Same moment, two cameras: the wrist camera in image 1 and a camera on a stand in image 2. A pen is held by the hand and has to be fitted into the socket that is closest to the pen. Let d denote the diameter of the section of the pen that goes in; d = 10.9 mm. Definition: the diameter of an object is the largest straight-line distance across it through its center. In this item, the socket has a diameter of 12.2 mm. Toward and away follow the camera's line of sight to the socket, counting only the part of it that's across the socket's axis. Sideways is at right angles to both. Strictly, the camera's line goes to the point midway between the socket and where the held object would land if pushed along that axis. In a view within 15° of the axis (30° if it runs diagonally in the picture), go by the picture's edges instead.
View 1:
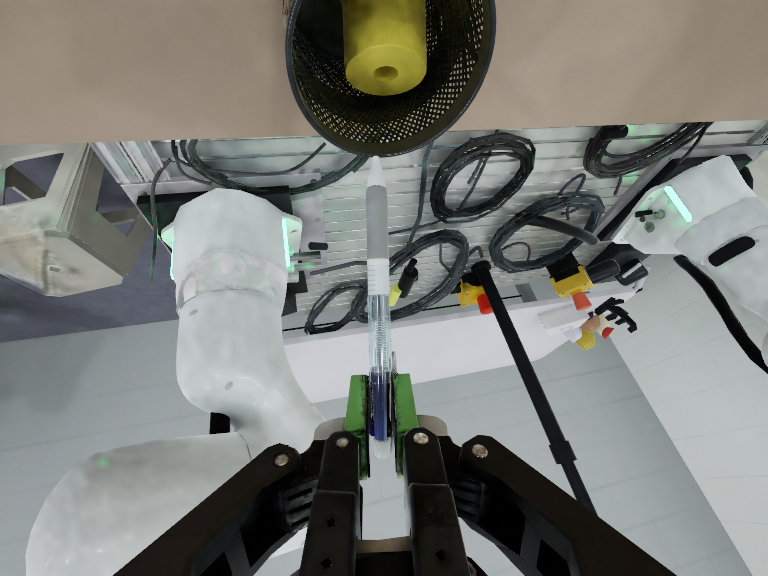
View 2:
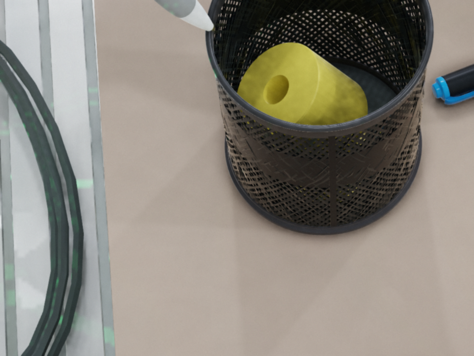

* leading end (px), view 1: (375,157)
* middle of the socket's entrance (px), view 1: (385,73)
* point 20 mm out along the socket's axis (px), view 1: (387,115)
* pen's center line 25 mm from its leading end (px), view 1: (376,207)
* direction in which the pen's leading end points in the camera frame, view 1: [-0.02, -1.00, 0.04]
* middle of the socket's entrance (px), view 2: (276,89)
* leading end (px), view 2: (210,27)
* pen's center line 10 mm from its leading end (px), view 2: (194,14)
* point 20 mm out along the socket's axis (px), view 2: (243,68)
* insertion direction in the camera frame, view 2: [0.62, 0.36, 0.70]
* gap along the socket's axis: 41.1 mm
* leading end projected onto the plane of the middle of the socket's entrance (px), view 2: (277,73)
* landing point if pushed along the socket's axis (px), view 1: (372,70)

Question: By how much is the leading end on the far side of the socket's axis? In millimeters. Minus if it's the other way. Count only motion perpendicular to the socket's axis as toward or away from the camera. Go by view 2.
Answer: +4.1

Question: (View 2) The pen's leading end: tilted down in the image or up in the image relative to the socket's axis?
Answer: down

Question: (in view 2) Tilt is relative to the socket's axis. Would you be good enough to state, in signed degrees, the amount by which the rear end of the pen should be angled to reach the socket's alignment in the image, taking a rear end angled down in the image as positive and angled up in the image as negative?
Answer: +4°

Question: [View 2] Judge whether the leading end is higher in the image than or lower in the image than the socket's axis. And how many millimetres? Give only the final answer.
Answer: higher, 5.4 mm

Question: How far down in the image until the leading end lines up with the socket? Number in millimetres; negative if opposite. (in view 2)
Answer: +5.4

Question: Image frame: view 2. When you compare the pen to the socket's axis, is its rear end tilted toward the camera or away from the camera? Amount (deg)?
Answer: toward, 2°

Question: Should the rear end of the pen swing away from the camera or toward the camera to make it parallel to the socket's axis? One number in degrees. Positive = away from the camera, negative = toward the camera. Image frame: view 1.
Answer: +5
